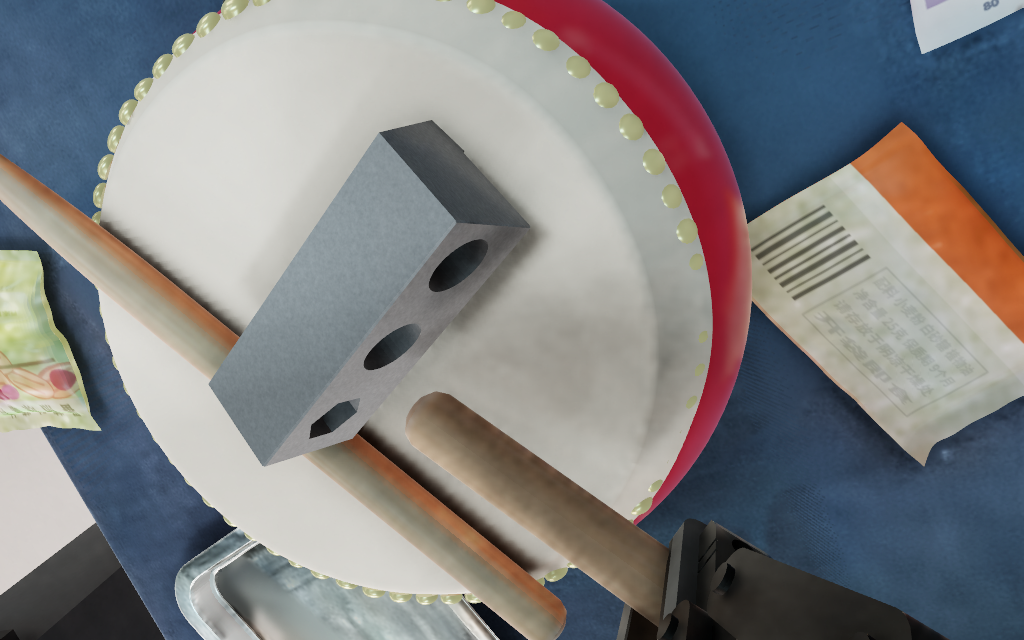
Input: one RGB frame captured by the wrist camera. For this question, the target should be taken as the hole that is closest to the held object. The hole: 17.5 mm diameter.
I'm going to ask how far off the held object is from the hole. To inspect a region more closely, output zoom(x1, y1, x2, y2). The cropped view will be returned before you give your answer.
zoom(280, 280, 640, 640)
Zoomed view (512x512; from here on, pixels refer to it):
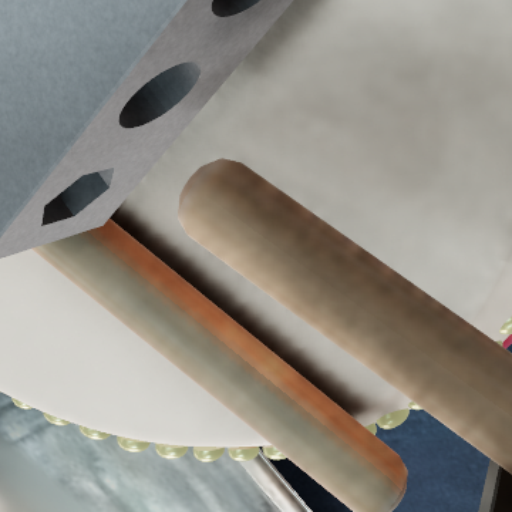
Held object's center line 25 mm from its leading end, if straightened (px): (279, 296)
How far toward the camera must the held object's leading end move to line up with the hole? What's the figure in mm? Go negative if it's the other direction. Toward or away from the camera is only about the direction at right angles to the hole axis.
3.2
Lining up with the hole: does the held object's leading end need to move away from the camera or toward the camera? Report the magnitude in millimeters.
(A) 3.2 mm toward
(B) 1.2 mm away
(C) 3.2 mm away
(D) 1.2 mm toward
A
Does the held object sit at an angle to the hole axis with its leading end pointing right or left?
Left
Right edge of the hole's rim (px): (200, 65)
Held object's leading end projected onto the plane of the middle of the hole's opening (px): (142, 116)
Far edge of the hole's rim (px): (170, 109)
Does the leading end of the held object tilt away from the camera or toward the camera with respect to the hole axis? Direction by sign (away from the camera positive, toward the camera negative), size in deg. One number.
0
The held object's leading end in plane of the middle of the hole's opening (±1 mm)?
No
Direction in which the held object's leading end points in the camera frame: [-0.81, -0.53, 0.23]
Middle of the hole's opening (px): (160, 95)
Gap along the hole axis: 15.7 mm
